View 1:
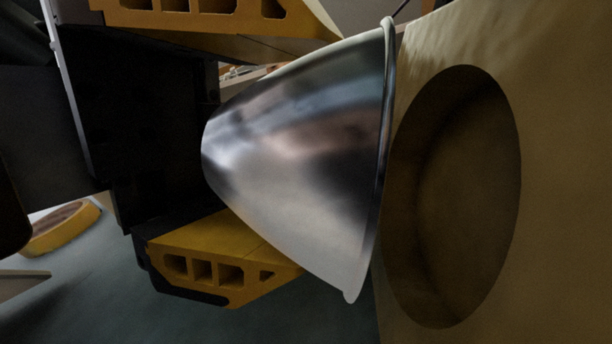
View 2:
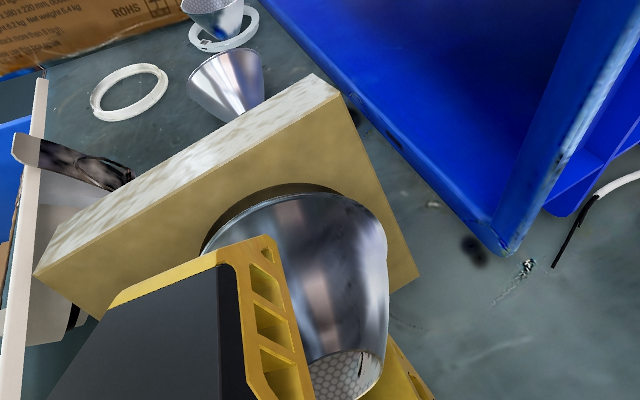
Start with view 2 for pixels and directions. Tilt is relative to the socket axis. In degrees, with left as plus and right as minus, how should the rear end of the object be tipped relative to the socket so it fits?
-2°
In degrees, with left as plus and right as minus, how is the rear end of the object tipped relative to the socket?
+2°
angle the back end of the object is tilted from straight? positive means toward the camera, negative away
-3°
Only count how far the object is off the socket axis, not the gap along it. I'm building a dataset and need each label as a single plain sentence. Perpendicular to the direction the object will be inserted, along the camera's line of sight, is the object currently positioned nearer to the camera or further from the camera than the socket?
It is positioned nearer to the camera.
